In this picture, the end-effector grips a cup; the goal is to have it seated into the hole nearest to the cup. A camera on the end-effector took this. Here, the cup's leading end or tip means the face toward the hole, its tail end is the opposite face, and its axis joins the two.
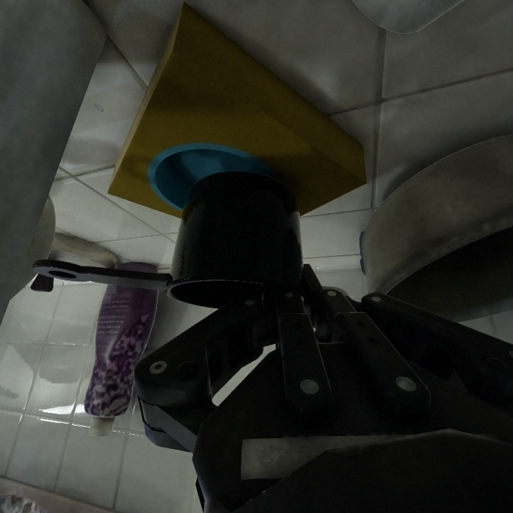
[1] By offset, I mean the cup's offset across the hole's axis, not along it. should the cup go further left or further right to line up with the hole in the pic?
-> further left
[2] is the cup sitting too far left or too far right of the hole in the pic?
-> too far right
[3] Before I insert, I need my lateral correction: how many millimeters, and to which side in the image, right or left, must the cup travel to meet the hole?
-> 17.7 mm, left
